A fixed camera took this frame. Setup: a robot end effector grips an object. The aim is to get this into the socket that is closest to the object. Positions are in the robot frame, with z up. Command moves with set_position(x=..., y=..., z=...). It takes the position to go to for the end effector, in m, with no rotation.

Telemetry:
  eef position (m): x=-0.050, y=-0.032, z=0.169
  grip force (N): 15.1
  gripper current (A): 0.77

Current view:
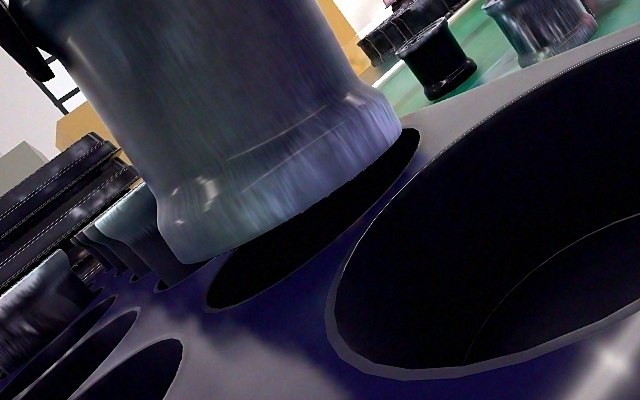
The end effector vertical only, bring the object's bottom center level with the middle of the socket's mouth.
set_position(x=-0.050, y=-0.032, z=0.162)
